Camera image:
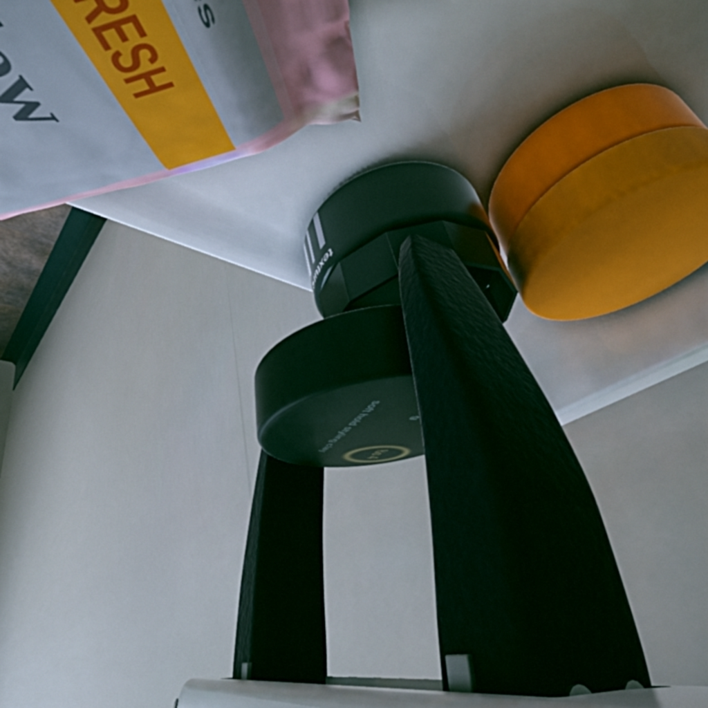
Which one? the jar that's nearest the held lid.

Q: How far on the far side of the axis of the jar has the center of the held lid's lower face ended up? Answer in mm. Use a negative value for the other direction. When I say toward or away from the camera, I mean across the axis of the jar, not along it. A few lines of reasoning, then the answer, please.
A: Leading end at [373, 370], jar at [421, 326]
Gap along the axis ≈ 15.6 mm
Pushed straight on, it lands at [362, 329]
Its miss has a component of 14.9 px to the near side
Scale that way ≈ 1.52 px/mm
Offset = 14.9 / 1.52 = 9.8 mm
Answer: -9.8

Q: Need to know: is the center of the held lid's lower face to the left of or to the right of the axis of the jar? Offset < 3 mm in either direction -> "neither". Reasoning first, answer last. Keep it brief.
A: Leading end at [373, 370], jar at [421, 326]
Gap along the axis ≈ 15.6 mm
Pushed straight on, it lands at [362, 329]
Its miss has a component of 57.3 px left
Scale that way ≈ 3.01 px/mm
Offset = 57.3 / 3.01 = 19.0 mm
Answer: left

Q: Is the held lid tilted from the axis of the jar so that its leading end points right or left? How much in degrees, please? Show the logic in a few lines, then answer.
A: Leading end at [373, 370]
10 mm back along its center line: [379, 400]
If it were straight, that would be at [381, 399]
The difference has a component of 2.3 px left
At about 3.31 px/mm, that's 2.3 / 3.31 = 0.7 mm
Its back end leans asin(0.7 / 10) = 4° that way, so its leading end points right
Answer: 4° right

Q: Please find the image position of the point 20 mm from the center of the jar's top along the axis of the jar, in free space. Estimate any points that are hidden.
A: [439, 378]
